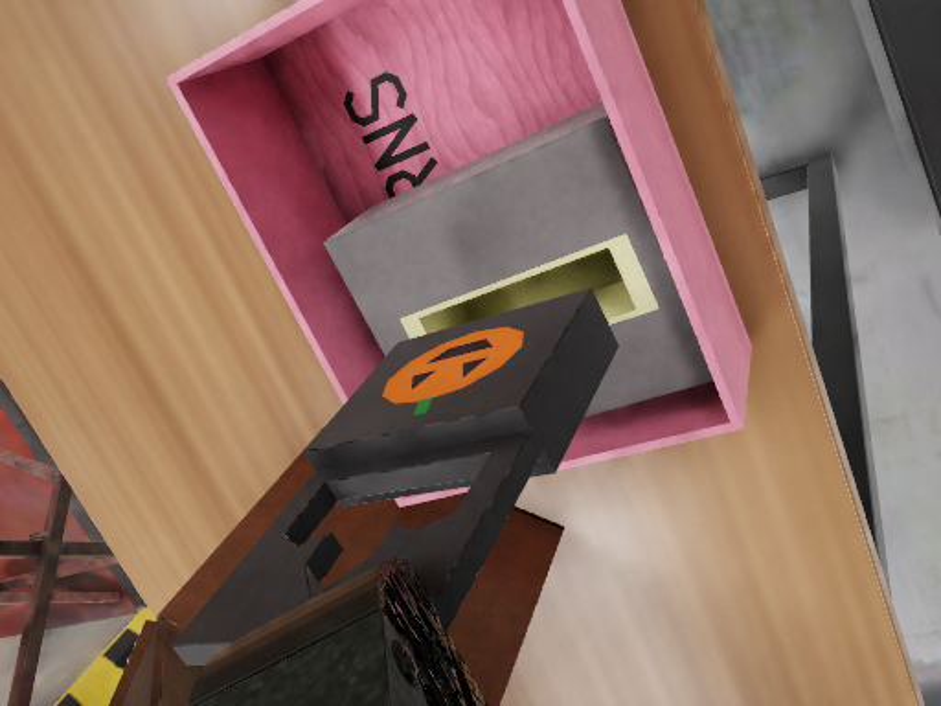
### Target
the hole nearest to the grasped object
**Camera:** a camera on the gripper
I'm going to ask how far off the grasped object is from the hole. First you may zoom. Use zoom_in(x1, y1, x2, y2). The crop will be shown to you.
zoom_in(270, 160, 770, 660)
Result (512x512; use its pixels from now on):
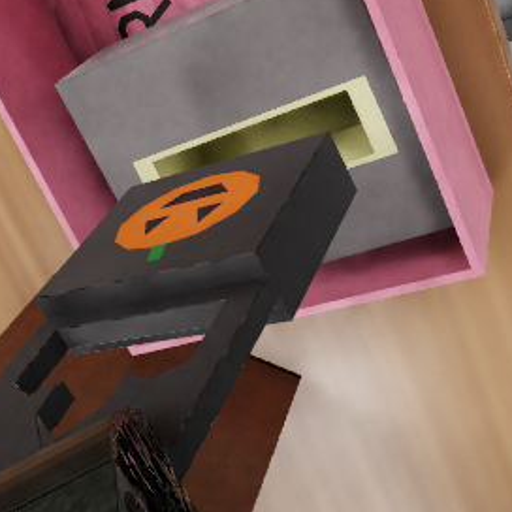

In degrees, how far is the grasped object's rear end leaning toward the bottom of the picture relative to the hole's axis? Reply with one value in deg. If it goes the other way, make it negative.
+7

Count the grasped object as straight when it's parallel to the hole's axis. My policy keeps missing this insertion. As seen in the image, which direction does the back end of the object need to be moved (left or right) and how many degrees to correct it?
Right, 5 degrees

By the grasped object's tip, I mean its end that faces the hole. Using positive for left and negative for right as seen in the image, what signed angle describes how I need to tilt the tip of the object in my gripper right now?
5°

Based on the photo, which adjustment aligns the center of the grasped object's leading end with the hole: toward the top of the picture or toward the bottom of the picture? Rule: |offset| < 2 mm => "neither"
down

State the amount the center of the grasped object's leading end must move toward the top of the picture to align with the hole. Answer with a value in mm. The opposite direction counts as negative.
-5

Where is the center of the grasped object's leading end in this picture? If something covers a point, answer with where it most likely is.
(237, 188)

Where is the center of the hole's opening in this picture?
(258, 157)

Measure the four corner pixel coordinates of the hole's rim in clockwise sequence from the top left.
(151, 162), (346, 89), (375, 153), (181, 217)

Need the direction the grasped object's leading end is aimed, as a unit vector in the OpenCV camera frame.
[0.39, -0.53, 0.76]

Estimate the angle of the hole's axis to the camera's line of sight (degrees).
28

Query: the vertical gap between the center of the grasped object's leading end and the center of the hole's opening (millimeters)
30

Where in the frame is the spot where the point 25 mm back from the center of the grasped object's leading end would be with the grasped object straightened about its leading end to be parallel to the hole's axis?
(208, 232)

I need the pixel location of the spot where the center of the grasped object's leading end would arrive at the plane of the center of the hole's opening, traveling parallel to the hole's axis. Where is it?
(266, 144)
